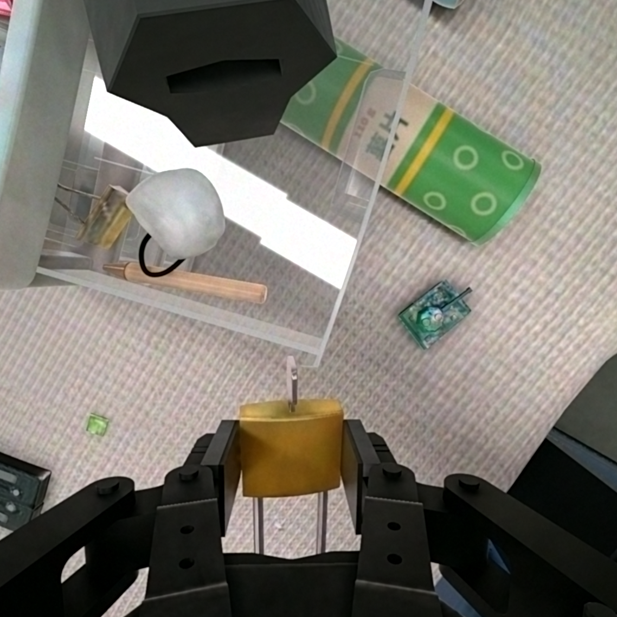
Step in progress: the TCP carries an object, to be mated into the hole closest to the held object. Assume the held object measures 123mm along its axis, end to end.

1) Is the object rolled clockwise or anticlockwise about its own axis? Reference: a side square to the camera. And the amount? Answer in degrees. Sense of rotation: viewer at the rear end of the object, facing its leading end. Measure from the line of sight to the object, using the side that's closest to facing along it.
clockwise, 7°
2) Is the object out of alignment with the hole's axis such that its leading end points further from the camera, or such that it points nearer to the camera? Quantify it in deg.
nearer, 14°
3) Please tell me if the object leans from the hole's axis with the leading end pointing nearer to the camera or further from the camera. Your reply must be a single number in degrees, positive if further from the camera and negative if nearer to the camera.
-14
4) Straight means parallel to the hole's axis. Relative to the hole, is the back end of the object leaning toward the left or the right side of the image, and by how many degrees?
Toward the left side, 12 degrees
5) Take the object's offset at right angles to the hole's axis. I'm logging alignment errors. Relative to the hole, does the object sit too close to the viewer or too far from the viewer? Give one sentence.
It sits too close to the viewer.
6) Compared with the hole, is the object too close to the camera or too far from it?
Too close
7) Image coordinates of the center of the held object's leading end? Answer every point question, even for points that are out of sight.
(292,361)
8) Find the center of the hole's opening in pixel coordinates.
(225,75)
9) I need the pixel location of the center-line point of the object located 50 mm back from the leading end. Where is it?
(291,481)
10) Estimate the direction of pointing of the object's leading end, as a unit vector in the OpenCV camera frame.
[0.02, -0.95, -0.31]
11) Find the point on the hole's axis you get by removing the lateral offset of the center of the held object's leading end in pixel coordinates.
(287,357)
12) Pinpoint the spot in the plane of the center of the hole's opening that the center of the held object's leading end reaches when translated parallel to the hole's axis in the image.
(225,57)
